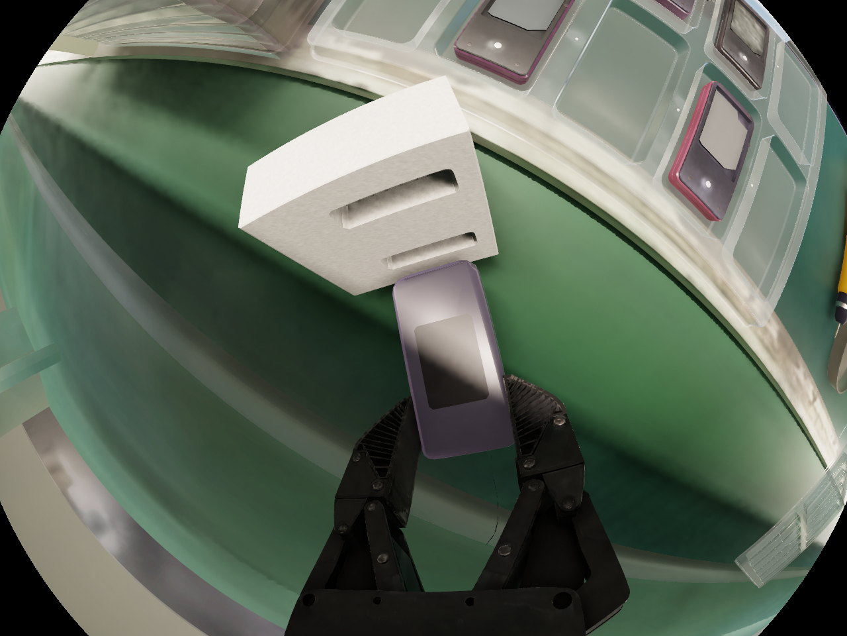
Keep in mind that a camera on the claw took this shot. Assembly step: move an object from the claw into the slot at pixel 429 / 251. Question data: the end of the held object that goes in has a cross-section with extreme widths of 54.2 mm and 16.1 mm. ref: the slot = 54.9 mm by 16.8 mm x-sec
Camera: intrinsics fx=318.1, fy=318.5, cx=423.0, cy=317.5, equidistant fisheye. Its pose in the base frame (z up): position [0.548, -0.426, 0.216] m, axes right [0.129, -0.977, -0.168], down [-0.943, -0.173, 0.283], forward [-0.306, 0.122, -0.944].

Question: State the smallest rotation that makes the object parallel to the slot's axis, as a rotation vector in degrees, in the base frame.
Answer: [-1, 2, 0]
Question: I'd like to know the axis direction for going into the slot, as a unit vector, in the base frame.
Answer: [0.78, 0.37, -0.50]
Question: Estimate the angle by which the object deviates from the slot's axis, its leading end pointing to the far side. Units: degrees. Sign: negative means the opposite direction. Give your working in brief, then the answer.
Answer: If it were straight, the object would be seen about 66° from end-on
It's seen about 69° from end-on
Its back end leans 69 - 66 = 3° to the far side, so its leading end points to the near side
Answer: -3
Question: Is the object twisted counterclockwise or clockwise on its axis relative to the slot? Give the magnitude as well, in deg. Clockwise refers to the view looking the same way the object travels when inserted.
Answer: 1° clockwise
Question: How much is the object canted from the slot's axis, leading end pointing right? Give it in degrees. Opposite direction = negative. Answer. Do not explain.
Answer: -1
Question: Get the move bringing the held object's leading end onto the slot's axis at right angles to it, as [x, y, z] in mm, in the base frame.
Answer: [10.5, 0.9, 17.2]
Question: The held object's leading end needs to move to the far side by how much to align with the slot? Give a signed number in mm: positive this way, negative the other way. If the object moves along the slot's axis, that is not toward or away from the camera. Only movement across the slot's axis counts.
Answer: -20.2
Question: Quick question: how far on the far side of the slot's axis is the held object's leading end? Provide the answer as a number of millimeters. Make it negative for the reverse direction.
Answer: 20.2
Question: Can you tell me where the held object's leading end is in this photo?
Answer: (433, 271)
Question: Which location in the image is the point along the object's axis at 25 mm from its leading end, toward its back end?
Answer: (442, 309)
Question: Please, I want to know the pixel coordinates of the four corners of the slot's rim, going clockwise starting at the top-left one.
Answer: (378, 259), (474, 230), (478, 244), (390, 270)
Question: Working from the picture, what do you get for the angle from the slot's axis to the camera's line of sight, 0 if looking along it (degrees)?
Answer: 62
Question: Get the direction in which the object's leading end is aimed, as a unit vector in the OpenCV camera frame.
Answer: [-0.19, -0.95, 0.24]
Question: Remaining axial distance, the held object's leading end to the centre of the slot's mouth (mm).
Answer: 3.5 mm
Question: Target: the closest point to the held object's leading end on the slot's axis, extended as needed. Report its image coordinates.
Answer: (430, 256)
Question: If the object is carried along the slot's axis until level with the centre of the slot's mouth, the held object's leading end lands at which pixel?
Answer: (432, 266)
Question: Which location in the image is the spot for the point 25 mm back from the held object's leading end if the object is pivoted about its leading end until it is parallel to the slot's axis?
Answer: (441, 309)
